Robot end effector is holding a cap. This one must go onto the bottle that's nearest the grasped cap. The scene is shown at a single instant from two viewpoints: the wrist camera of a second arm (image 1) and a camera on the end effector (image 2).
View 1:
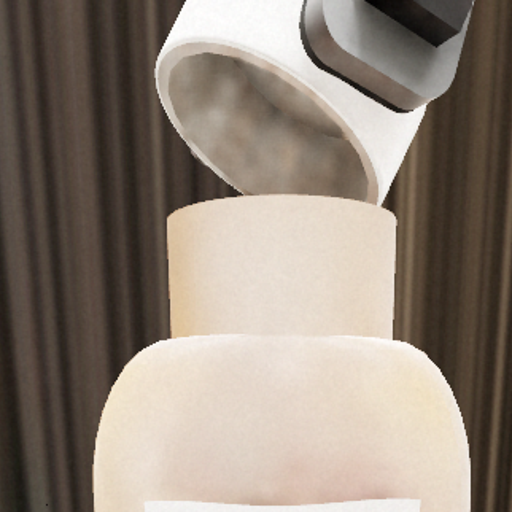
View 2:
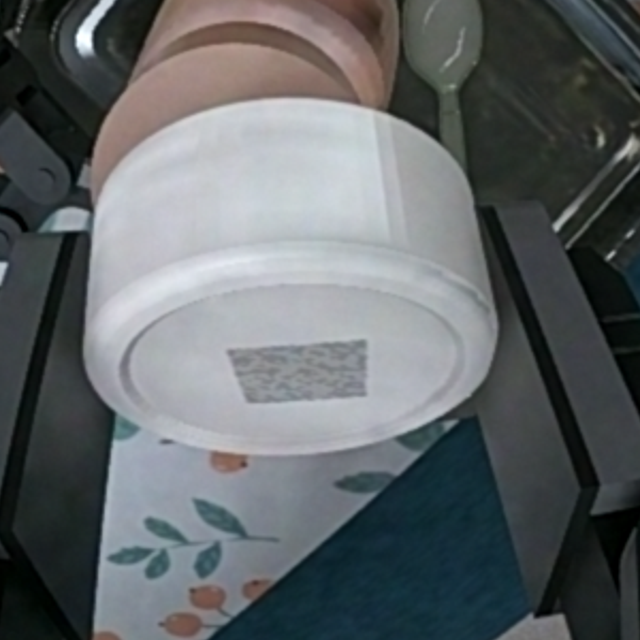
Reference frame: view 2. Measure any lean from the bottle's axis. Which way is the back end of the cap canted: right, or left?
It's canted right.

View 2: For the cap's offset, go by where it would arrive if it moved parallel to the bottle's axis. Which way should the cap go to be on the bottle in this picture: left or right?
left

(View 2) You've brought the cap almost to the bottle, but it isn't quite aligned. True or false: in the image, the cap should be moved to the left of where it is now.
True

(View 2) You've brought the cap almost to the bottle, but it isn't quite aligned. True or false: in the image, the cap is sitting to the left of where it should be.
False

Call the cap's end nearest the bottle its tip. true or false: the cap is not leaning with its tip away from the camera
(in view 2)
true

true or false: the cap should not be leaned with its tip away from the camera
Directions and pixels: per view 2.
false

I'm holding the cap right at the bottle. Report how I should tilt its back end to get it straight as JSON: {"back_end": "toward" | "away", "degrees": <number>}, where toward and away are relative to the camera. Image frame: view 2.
{"back_end": "toward", "degrees": 30}
